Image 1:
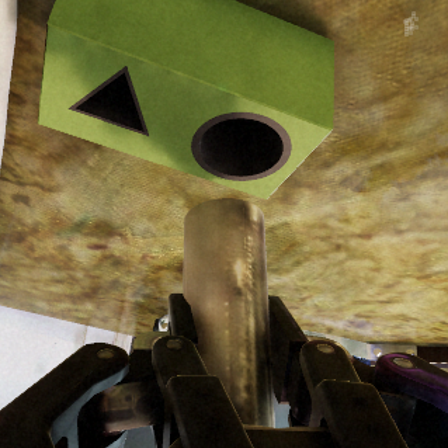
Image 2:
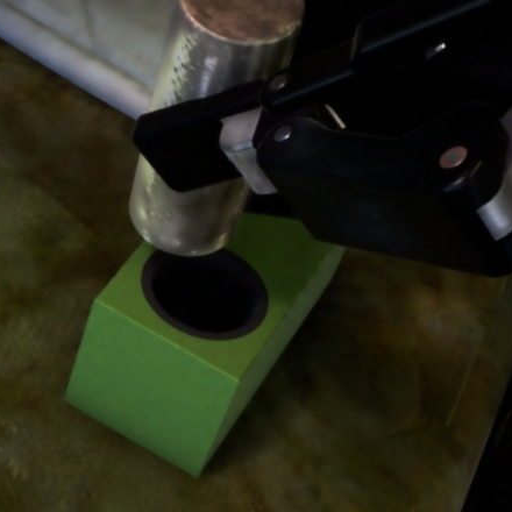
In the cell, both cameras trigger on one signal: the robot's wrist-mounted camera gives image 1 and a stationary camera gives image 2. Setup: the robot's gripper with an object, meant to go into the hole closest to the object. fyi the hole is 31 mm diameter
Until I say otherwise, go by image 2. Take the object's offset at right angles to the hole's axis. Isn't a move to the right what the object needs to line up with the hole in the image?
Yes
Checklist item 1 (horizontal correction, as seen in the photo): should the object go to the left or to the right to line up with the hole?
Right
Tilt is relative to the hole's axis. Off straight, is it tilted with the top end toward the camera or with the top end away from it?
Top toward
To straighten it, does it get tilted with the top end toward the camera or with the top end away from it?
Top away
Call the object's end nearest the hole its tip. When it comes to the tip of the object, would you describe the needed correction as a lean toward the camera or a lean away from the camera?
Toward
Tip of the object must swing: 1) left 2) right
1
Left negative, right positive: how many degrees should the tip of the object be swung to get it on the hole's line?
-2.6°
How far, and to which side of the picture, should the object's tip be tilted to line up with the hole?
2.6° to the left
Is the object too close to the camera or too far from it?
Too far
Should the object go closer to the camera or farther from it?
Closer
